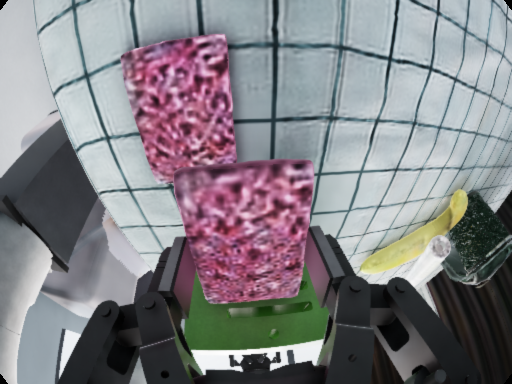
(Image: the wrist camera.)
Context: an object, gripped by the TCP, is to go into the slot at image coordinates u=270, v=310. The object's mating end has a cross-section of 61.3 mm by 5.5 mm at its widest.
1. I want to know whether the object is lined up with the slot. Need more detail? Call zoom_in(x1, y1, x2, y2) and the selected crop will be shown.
zoom_in(130, 120, 350, 340)
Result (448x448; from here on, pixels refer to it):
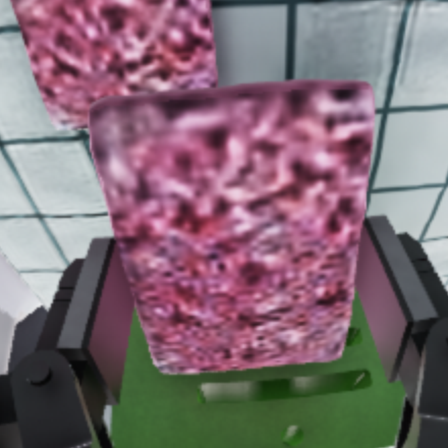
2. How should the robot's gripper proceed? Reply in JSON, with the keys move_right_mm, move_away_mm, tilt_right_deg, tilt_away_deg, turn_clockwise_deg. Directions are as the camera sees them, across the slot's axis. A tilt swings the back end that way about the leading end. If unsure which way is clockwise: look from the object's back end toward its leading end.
{"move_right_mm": 13.6, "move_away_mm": -0.4, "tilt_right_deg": 7, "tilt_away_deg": -14, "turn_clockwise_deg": -1}
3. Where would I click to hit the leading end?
[250, 365]
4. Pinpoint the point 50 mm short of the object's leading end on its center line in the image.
[242, 254]
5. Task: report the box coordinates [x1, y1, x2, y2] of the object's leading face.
[160, 352, 339, 375]
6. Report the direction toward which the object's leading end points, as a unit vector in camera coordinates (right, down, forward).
[0.03, 0.89, 0.46]
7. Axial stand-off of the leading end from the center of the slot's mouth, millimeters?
Unclear from this far: probably 6 to 23 mm. A closer look would settle it.
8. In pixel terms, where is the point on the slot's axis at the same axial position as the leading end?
[291, 375]
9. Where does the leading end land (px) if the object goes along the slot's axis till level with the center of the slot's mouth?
[249, 379]
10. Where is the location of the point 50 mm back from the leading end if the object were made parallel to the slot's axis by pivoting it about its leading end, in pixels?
[257, 296]
